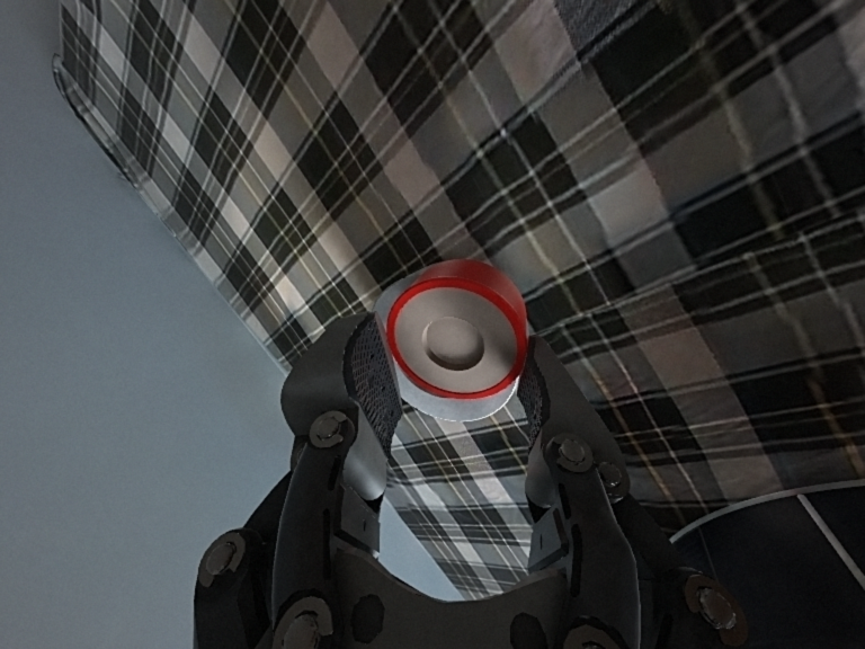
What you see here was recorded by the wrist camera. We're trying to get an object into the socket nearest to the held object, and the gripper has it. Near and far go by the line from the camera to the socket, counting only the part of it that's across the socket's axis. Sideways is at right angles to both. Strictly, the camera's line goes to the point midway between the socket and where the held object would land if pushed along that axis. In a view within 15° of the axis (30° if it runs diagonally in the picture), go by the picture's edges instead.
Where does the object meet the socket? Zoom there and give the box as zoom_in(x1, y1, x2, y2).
zoom_in(380, 70, 740, 430)
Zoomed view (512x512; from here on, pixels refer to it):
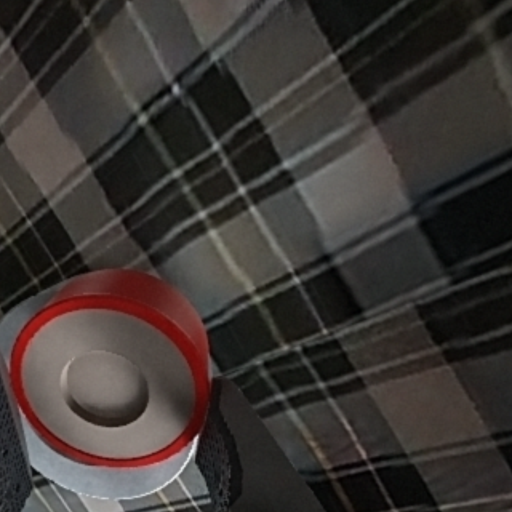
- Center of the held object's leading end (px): (120, 349)
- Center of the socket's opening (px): (78, 405)
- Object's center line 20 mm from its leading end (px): (106, 383)
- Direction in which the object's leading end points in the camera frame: [0.28, -0.48, 0.83]
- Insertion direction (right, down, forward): [0.42, -0.39, 0.82]
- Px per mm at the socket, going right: 2.8
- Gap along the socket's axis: 4 mm
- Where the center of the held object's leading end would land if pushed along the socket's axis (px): (125, 344)
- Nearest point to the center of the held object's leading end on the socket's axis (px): (73, 411)

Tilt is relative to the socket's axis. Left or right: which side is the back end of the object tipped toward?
Right

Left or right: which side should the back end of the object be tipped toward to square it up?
Left

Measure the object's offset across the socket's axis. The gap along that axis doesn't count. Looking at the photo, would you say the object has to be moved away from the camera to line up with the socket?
Yes

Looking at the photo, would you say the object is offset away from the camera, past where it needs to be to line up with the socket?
No
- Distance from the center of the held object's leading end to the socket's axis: 32 mm
